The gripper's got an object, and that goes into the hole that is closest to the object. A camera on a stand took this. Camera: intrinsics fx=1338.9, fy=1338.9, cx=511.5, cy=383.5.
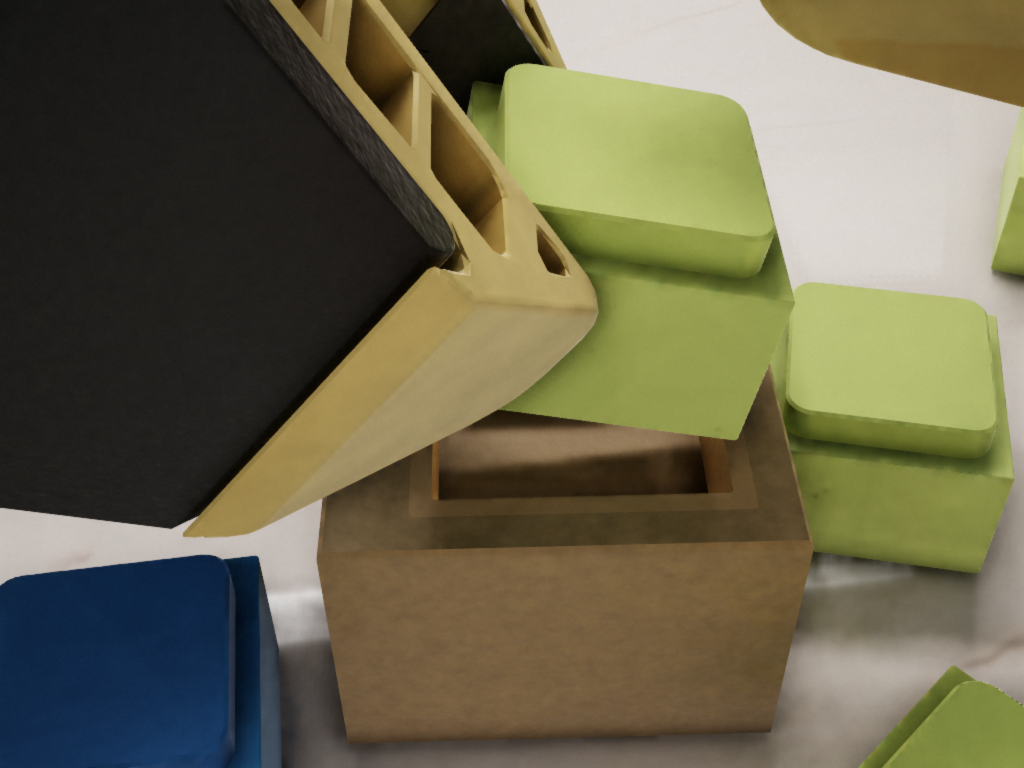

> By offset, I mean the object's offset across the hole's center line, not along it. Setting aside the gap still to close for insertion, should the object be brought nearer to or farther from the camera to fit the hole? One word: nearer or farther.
nearer

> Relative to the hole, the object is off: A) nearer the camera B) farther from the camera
B

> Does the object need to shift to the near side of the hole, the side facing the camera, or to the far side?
near

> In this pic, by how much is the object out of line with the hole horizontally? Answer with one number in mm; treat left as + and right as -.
-1 mm

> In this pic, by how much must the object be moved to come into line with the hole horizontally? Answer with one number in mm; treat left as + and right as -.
+1 mm

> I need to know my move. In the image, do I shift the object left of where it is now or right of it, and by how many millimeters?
Left of it, 1 mm

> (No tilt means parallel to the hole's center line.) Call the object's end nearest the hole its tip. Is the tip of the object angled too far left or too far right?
Too far left

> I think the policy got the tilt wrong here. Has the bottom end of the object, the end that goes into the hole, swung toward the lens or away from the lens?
toward
